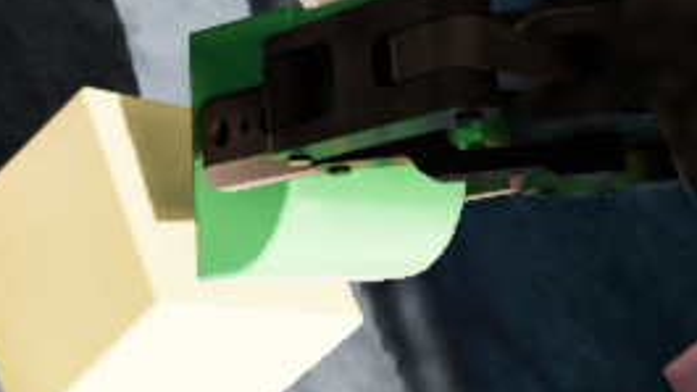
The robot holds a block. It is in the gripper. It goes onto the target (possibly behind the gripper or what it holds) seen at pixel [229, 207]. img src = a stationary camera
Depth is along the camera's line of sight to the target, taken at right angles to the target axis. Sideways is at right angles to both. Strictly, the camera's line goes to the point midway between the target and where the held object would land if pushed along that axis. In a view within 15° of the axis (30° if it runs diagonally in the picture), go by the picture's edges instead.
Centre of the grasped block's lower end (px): (287, 165)
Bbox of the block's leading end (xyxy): [175, 30, 381, 282]
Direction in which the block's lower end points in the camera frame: [-0.85, 0.07, 0.52]
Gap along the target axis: 24.5 mm
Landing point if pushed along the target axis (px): (232, 216)
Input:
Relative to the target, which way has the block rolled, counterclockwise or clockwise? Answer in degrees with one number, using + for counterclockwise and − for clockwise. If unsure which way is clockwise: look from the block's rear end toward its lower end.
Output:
+4
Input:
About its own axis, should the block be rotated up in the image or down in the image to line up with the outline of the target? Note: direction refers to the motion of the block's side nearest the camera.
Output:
Up
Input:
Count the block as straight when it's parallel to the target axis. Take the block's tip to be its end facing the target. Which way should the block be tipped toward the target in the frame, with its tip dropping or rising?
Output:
dropping
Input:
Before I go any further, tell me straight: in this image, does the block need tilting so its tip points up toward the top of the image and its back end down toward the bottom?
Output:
No
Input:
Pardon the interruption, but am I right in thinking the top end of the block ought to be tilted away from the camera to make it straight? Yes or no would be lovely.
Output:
Yes
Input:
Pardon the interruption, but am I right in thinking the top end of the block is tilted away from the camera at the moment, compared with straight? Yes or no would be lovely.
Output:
No
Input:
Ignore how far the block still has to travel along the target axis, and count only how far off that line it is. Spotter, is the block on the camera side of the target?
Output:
Yes
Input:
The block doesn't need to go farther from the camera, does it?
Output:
Yes, it does.
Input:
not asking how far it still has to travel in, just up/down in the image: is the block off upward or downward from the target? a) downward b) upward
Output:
a
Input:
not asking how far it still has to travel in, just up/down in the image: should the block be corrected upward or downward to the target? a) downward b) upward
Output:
b
